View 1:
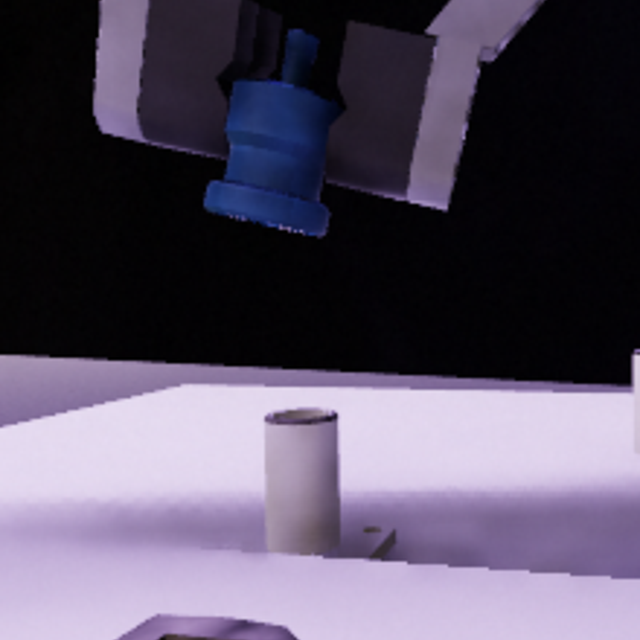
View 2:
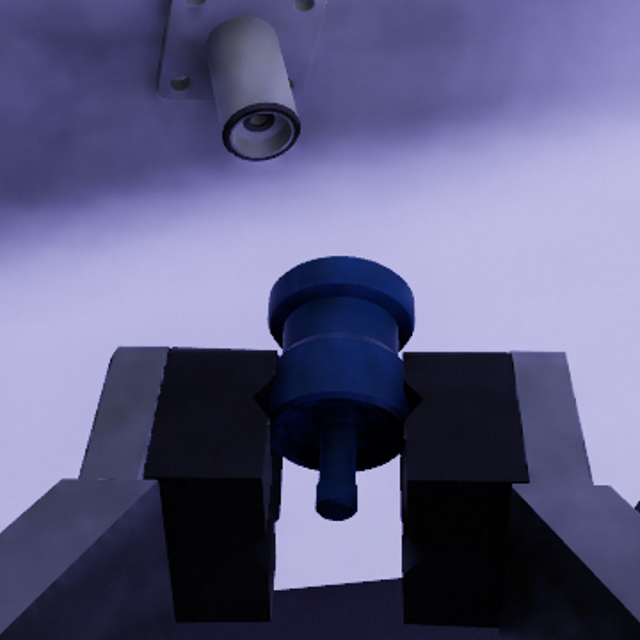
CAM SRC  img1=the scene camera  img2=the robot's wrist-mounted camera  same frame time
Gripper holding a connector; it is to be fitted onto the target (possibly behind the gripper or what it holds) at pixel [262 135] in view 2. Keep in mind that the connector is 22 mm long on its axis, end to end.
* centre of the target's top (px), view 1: [301, 413]
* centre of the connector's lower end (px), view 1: [265, 223]
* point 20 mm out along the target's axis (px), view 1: [298, 236]
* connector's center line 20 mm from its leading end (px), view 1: [301, 50]
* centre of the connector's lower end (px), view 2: [341, 299]
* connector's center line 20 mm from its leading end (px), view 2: [336, 492]
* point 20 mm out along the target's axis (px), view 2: [296, 282]
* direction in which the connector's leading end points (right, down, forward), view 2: [0.02, -0.69, 0.72]
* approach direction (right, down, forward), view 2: [-0.20, -0.68, 0.70]
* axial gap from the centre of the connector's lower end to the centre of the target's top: 21.5 mm
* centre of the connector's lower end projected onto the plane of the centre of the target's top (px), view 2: [300, 141]
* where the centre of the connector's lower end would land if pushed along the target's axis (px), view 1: [269, 411]

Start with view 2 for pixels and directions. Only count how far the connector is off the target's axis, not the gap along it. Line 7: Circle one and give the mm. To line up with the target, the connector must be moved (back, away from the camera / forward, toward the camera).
Forward, toward the camera, 2.3 mm

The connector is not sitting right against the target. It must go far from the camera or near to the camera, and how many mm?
Near to the camera, by 2.3 mm.

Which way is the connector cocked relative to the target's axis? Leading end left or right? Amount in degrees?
right, 13 degrees

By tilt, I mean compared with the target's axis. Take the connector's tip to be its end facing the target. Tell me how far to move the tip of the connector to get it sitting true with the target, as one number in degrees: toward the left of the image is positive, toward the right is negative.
13°

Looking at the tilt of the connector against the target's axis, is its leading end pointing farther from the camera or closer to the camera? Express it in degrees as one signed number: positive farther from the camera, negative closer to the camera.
2
